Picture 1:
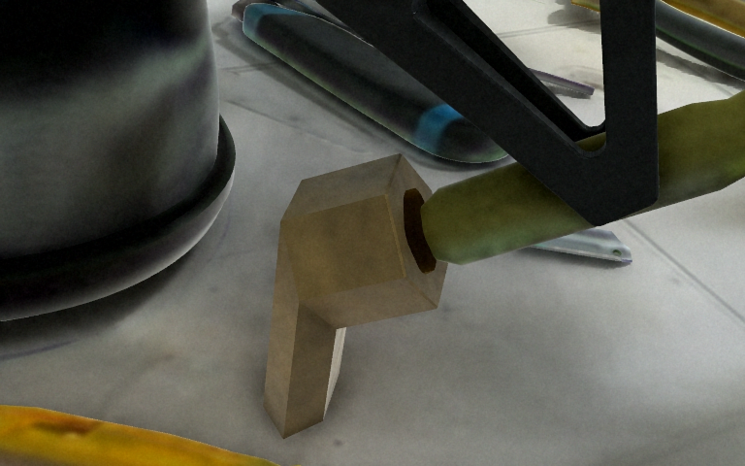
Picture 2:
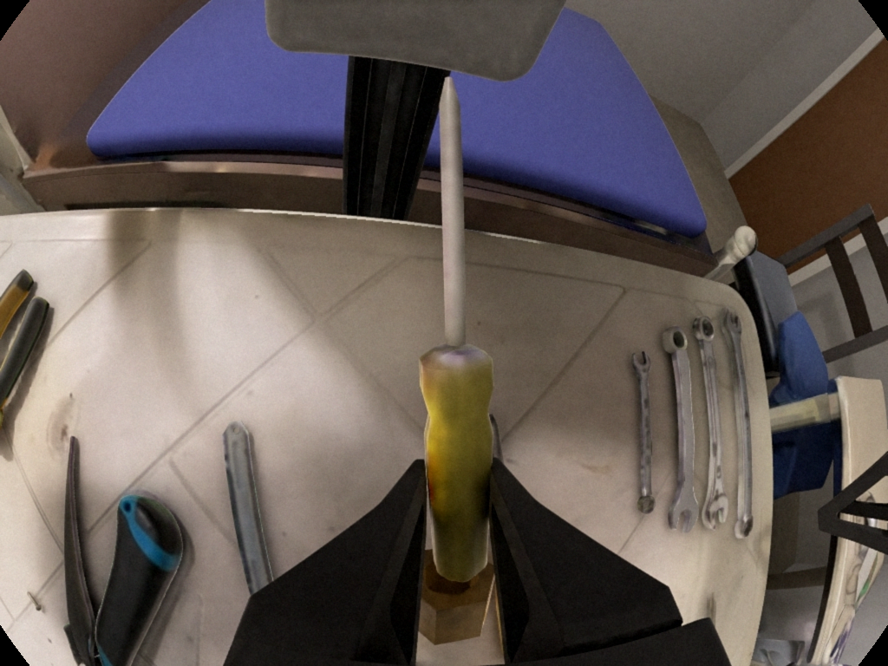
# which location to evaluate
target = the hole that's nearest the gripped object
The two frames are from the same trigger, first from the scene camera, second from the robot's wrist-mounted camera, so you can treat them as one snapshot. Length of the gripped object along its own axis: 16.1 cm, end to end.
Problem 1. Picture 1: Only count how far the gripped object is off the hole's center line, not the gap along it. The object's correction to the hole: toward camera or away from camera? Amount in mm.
Away from camera, 3.5 mm.
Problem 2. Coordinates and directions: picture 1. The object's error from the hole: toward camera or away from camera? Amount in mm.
Toward camera, 3.5 mm.
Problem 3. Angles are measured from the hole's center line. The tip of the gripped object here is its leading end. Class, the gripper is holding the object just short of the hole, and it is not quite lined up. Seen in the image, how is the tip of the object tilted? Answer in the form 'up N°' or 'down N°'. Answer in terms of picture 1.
down 4°
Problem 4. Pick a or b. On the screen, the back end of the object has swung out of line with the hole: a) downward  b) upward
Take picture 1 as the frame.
b
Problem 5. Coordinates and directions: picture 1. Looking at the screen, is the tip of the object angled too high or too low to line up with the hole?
Too low
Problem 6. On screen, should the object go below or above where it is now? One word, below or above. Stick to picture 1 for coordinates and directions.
above
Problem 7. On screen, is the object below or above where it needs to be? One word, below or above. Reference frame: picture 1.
below
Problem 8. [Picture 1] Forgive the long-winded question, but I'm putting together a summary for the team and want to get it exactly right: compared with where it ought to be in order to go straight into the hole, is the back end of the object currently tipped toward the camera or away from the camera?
Away
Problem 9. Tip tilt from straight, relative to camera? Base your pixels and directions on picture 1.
3° toward the camera.
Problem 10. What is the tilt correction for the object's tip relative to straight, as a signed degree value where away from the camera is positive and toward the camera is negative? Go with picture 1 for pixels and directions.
+3°
